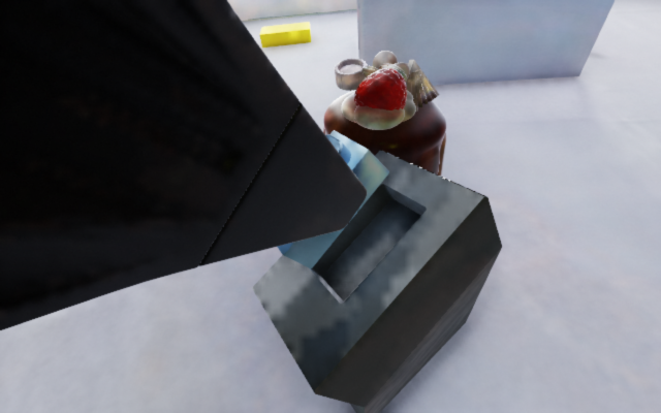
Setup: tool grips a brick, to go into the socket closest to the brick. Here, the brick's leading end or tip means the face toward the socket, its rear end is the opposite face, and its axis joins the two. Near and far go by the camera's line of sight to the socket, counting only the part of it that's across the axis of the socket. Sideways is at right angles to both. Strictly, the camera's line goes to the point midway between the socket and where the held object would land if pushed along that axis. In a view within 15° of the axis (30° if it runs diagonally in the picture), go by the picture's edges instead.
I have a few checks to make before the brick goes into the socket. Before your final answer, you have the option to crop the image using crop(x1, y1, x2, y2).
crop(220, 120, 500, 400)
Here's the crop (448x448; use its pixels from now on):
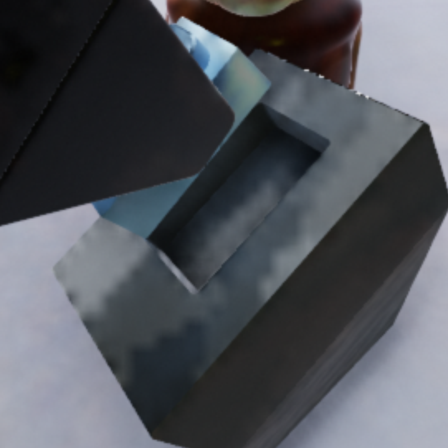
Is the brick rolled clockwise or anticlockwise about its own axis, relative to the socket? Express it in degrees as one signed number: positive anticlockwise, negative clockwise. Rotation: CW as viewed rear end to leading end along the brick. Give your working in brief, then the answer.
Across its leading end, its midline runs from (124, 211) to (242, 64)
Matched to the socket, that would run from (126, 214) to (239, 63)
So it's rolled about 3° clockwise
Final answer: -3
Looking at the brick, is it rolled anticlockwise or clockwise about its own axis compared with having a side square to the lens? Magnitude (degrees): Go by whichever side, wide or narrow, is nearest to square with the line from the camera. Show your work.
Across its leading end, its midline runs from (124, 211) to (242, 64)
Square to the camera, that would run from (127, 215) to (238, 62)
So it's rolled about 4° clockwise
Final answer: 4° clockwise
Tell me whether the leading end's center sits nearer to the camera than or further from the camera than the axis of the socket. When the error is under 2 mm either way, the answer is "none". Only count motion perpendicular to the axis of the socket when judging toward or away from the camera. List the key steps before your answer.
Leading end at (182, 139), socket at (229, 190)
Gap along the axis ≈ 12.0 mm
Pushed straight in, it lands at (214, 174)
Its miss has a component of 22.0 px further from the camera
Scale that way ≈ 4.28 px/mm
Offset = 22.0 / 4.28 = 5.1 mm
Final answer: further
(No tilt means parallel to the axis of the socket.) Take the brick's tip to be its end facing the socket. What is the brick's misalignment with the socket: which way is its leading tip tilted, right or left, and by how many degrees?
Right, 8 degrees
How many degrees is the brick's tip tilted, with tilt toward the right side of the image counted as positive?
8°
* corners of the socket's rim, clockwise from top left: (259, 101), (332, 141), (194, 296), (138, 233)
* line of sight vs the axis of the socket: 39°
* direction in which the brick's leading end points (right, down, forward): [0.60, 0.43, 0.68]
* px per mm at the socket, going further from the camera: 4.5
